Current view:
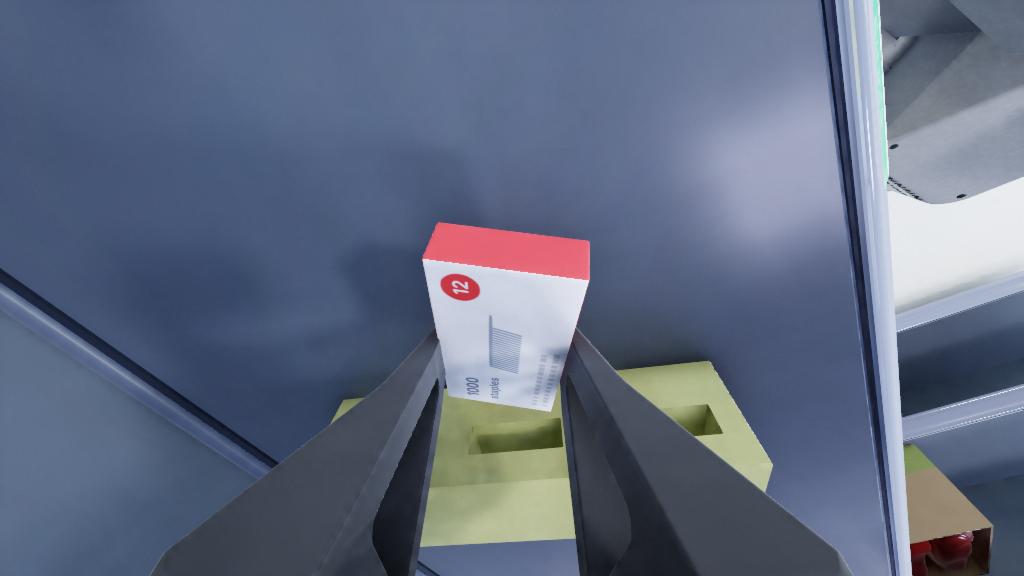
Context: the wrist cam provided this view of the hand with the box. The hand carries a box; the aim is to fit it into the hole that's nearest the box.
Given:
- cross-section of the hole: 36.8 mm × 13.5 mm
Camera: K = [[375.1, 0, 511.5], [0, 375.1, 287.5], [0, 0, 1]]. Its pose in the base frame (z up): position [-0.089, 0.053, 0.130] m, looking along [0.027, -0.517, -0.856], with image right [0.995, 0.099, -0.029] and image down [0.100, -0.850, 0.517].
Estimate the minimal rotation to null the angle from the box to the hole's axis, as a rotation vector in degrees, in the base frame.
[-17, -5, 13]

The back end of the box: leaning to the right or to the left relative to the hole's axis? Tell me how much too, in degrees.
right, 8°

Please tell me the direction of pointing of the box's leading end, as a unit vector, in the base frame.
[0.04, -0.95, -0.30]

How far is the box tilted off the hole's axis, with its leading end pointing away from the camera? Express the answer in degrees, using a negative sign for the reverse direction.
20

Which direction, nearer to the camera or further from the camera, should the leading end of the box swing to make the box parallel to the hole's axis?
nearer

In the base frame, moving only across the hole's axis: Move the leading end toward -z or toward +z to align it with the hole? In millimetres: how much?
-z, 0.3 mm

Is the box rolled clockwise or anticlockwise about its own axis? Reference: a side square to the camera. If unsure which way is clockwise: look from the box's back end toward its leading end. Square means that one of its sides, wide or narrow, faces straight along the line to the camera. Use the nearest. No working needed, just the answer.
clockwise

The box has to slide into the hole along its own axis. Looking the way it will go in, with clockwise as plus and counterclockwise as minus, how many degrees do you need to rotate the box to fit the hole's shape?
-7°

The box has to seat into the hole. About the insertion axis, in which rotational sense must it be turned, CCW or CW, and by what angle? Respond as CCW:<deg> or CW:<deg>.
CCW:7

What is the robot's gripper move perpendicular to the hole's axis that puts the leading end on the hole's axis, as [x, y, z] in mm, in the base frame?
[0.0, 0.0, -0.3]
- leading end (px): (502, 387)
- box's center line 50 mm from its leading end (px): (506, 298)
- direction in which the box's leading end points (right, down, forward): [-0.04, 0.66, 0.75]
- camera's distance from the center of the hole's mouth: 15.9 cm
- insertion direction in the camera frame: [0.18, 0.85, 0.50]
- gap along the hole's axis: 27.2 mm
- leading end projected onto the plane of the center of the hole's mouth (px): (515, 436)
